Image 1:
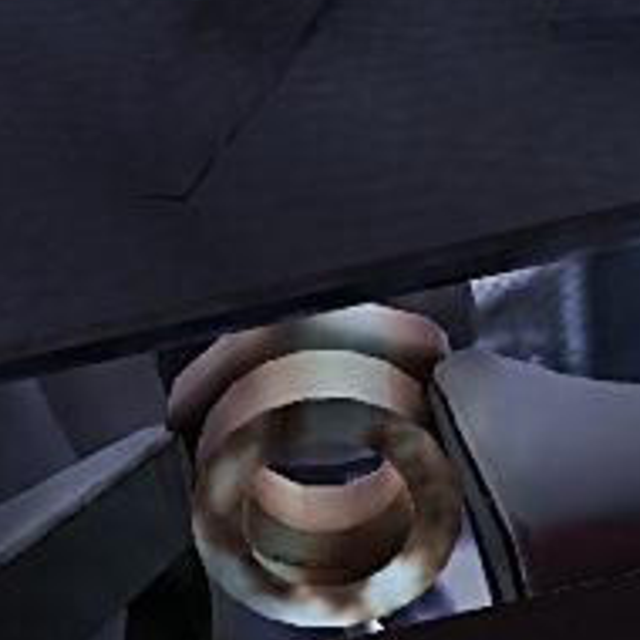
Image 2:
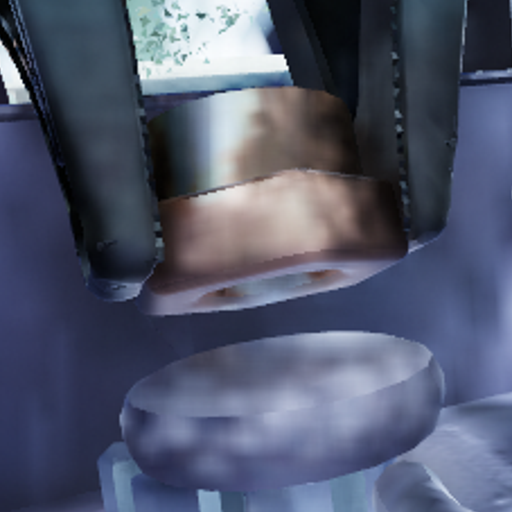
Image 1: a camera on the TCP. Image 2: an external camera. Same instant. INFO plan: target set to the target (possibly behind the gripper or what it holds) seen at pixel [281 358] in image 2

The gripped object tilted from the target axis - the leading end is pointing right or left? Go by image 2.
Right

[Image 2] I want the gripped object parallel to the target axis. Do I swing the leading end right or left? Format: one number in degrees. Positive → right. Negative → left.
-4

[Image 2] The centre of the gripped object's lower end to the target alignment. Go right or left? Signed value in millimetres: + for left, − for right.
0

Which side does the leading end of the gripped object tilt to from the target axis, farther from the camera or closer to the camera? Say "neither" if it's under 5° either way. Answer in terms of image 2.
Closer

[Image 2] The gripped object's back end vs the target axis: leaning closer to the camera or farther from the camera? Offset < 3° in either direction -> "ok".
Farther
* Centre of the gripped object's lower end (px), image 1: (323, 417)
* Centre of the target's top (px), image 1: (318, 361)
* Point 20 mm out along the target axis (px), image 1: (336, 521)
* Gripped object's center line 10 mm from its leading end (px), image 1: (326, 476)
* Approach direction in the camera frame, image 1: [-0.10, -0.62, 0.78]
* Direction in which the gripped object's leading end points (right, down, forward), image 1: [-0.05, -0.40, 0.91]
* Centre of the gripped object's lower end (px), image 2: (272, 289)
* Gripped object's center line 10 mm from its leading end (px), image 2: (254, 191)
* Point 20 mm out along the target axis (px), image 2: (257, 156)
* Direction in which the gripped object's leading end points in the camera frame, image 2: [0.20, 0.97, -0.12]
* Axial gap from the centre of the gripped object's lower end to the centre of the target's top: 7 mm
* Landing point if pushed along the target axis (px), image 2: (281, 359)
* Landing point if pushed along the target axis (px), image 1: (318, 365)

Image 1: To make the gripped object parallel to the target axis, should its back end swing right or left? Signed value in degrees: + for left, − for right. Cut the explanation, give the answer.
-2

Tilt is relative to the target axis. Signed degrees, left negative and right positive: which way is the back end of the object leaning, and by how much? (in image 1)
-2°
